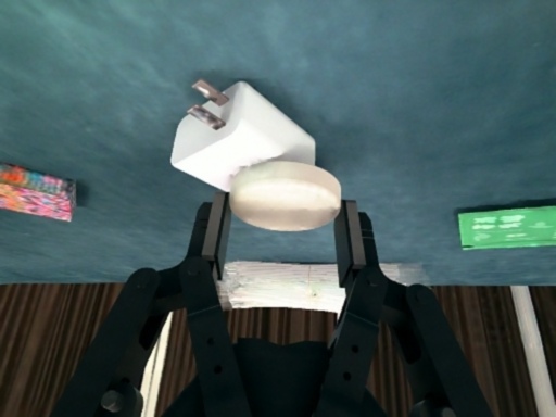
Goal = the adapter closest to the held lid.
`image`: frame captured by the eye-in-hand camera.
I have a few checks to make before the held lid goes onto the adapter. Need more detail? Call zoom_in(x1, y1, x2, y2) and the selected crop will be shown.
zoom_in(140, 40, 450, 350)
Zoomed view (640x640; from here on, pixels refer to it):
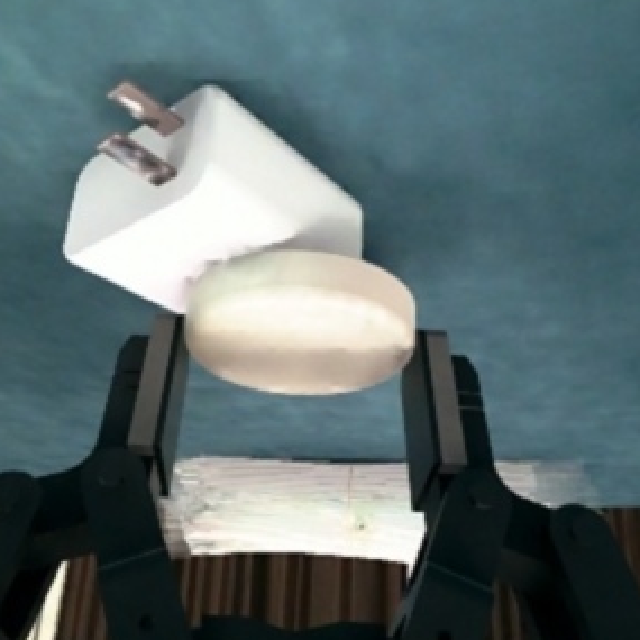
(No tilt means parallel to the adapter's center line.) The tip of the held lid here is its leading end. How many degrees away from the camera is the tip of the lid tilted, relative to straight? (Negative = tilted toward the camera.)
2°
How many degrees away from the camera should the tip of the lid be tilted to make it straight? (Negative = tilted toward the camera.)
-2°
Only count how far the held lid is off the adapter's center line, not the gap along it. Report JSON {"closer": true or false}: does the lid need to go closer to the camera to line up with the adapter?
{"closer": true}
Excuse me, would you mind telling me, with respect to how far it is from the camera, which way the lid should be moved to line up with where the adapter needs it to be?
Nearer the camera
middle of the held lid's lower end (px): (300, 310)
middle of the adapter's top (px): (212, 281)
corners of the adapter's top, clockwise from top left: (63, 263), (195, 195), (353, 298), (223, 339)
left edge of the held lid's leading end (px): (187, 301)
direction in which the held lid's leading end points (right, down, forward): [0.05, -0.90, 0.42]
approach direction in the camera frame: [0.05, -0.92, 0.39]
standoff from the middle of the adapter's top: 2.1 mm
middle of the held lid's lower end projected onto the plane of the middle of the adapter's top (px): (300, 303)
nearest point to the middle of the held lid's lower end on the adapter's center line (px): (211, 289)
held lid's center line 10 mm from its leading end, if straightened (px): (298, 348)
